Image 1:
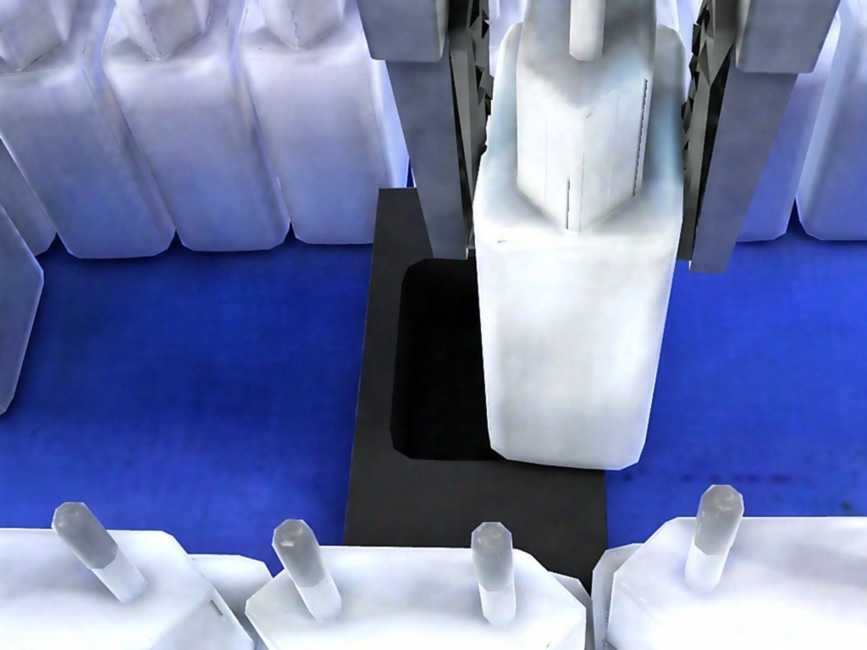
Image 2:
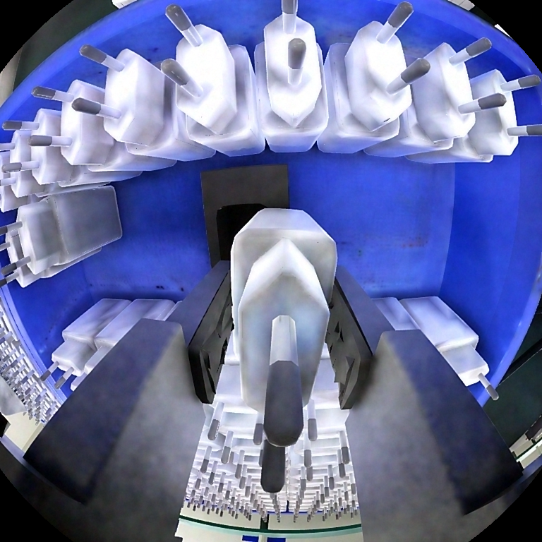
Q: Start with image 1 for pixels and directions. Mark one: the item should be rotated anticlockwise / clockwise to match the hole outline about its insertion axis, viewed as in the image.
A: anticlockwise
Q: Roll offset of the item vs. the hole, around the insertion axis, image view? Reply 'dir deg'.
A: cw 5.6
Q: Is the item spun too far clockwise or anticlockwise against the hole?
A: clockwise
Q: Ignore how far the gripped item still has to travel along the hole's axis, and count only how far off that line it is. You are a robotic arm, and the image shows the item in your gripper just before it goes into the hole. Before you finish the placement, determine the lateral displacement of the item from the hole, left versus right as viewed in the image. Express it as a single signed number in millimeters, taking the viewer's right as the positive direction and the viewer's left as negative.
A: +17 mm
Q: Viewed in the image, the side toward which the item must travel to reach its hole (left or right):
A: Left
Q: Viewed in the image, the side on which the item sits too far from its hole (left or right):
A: Right
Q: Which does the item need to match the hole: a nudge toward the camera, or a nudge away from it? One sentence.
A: It needs a nudge away from the camera.
